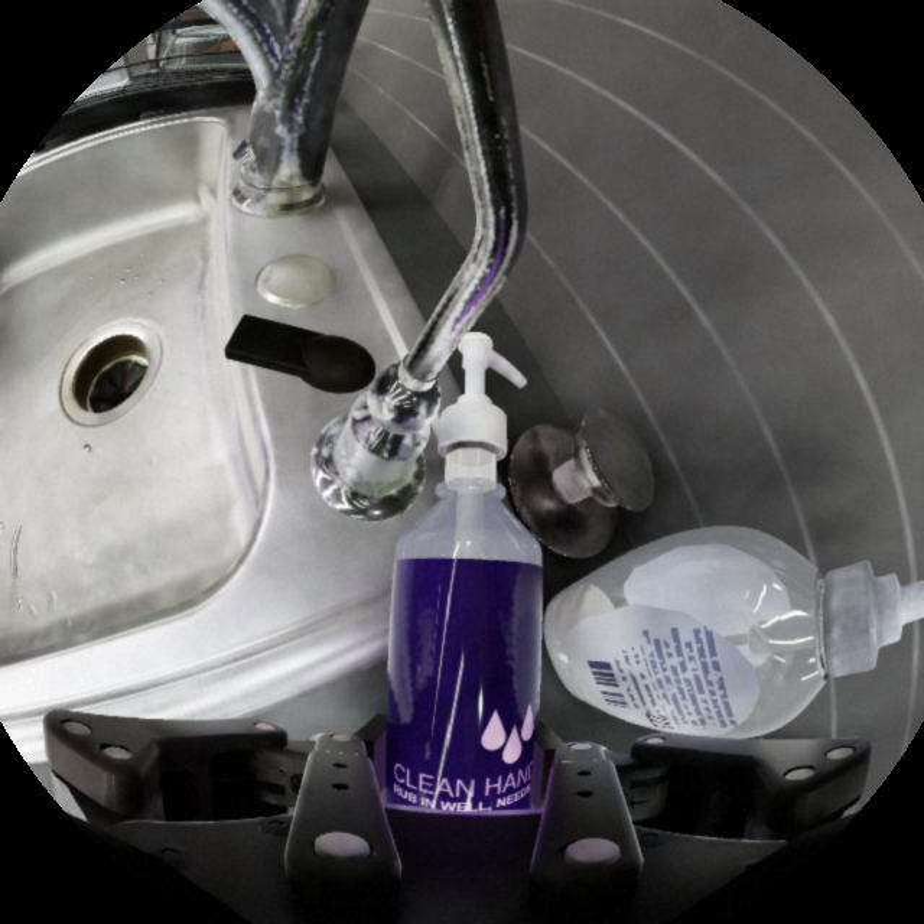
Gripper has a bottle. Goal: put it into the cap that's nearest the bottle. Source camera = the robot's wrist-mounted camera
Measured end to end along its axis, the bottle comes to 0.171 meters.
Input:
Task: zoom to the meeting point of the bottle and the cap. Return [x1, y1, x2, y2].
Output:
[340, 370, 610, 640]
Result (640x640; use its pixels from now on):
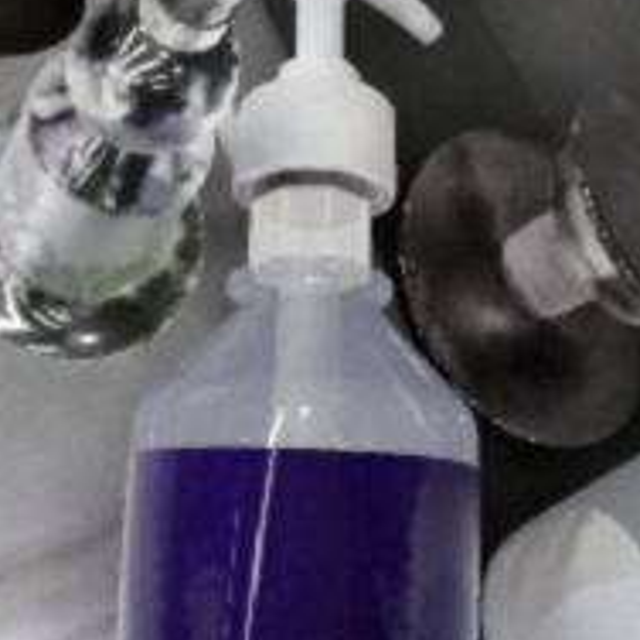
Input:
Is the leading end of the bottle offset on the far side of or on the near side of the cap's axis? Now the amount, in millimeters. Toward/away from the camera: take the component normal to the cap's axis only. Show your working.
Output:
Leading end at [312, 211], cap at [313, 197]
Gap along the axis ≈ 1.2 mm
Pushed straight in, it lands at [312, 203]
Its miss has a component of 6.0 px to the far side
Scale that way ≈ 2.65 px/mm
Offset = 6.0 / 2.65 = 2.3 mm
=> Far side, 2.3 mm
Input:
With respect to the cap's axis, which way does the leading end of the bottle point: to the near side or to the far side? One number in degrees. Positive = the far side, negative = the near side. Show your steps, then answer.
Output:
If it were straight, the bottle would be seen about 68° from end-on
It's seen about 67° from end-on
Its back end leans 68 - 67 = 1° to the near side, so its leading end points to the far side
=> +1
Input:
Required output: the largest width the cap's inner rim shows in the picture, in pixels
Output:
135 px
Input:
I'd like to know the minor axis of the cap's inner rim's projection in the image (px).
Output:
54 px
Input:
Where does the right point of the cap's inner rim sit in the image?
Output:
[381, 200]
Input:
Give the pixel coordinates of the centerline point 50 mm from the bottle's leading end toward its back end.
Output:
[299, 554]
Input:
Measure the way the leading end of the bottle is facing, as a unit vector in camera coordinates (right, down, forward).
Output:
[0.04, -0.92, 0.39]
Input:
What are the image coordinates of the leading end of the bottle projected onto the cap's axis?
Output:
[313, 205]
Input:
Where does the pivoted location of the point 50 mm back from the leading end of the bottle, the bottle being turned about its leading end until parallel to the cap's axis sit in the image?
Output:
[296, 554]
